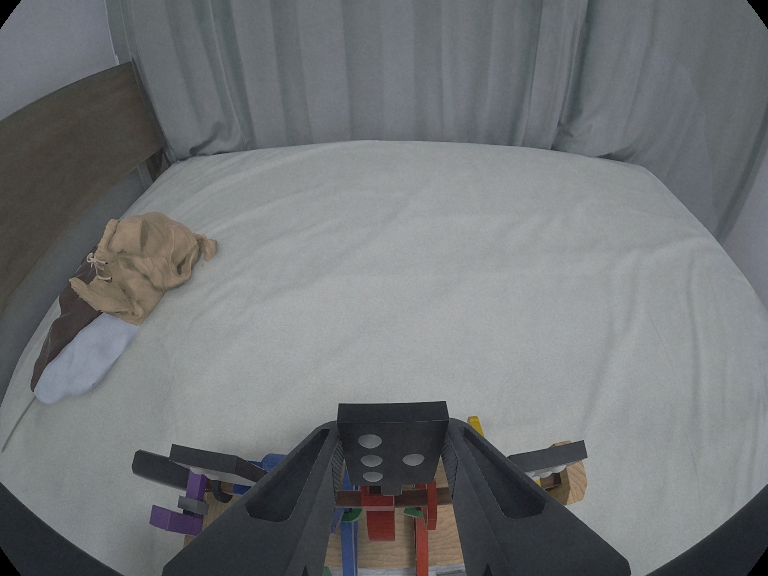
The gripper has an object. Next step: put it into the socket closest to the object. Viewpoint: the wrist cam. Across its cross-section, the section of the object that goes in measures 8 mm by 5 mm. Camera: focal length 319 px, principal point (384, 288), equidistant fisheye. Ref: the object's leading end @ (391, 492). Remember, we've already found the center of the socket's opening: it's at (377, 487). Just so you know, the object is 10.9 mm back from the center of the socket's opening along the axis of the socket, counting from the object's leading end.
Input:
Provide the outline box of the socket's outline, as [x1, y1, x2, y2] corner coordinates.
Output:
[365, 479, 388, 494]
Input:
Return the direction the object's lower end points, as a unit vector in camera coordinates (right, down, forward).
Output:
[0.01, 0.86, 0.51]
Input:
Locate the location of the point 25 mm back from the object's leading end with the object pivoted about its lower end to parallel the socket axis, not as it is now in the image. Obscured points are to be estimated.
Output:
(389, 482)
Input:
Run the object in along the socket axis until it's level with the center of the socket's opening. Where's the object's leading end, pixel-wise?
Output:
(391, 495)
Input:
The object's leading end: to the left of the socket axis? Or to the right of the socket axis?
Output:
right
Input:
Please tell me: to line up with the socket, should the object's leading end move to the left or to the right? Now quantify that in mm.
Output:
6.3 mm left
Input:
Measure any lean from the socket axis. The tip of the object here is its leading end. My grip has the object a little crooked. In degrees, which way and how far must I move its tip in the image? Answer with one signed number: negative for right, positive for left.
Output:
-2°
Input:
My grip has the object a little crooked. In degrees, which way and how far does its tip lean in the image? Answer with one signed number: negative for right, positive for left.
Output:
2°
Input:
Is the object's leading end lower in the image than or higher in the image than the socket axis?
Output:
lower
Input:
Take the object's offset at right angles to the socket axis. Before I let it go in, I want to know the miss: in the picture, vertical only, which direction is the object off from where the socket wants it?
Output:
Down
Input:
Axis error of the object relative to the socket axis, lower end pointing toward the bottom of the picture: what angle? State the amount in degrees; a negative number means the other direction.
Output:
14
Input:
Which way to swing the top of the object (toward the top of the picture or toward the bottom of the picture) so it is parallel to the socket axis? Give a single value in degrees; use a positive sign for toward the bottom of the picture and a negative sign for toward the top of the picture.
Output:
14
